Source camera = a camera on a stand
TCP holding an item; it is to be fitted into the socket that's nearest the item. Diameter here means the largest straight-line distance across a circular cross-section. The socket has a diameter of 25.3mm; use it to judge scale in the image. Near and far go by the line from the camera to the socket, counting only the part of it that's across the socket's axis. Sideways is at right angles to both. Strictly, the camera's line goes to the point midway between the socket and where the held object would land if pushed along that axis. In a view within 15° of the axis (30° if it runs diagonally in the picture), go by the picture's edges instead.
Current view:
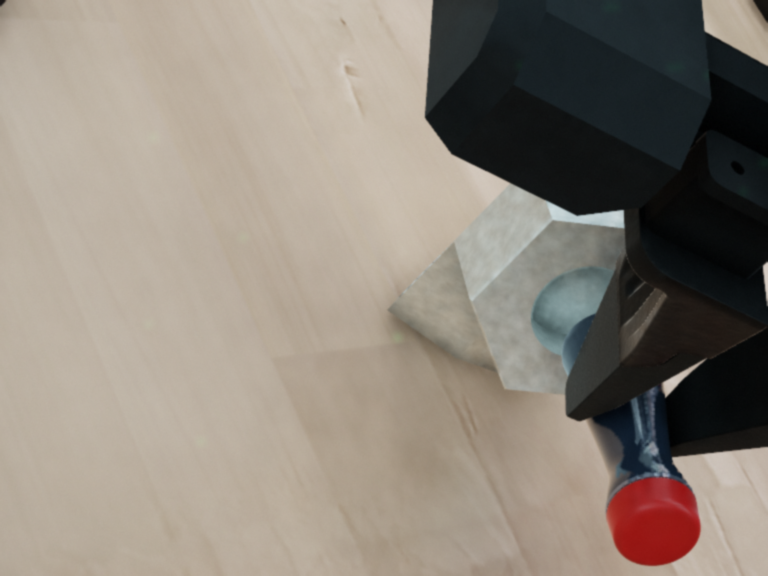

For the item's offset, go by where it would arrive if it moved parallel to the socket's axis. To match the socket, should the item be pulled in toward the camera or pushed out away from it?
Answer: Pulled in

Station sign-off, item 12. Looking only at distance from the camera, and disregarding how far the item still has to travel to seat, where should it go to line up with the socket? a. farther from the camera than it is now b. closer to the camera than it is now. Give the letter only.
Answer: b

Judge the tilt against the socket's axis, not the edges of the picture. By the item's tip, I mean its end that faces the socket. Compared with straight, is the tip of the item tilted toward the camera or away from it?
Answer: The tip is tilted 2.0° toward the camera.

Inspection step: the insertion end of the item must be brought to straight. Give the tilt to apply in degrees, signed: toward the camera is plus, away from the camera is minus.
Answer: -2.0°

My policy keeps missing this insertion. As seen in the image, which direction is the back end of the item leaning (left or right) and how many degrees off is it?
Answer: Left, 3.9 degrees
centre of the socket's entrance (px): [584, 312]
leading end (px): [608, 347]
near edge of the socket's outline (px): [568, 270]
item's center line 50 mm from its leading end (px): [646, 493]
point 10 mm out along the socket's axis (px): [593, 336]
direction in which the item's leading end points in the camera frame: [-0.05, -0.58, 0.81]
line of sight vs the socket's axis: 35.4°
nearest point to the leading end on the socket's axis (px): [589, 326]
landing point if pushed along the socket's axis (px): [603, 333]
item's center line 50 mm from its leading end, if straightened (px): [660, 483]
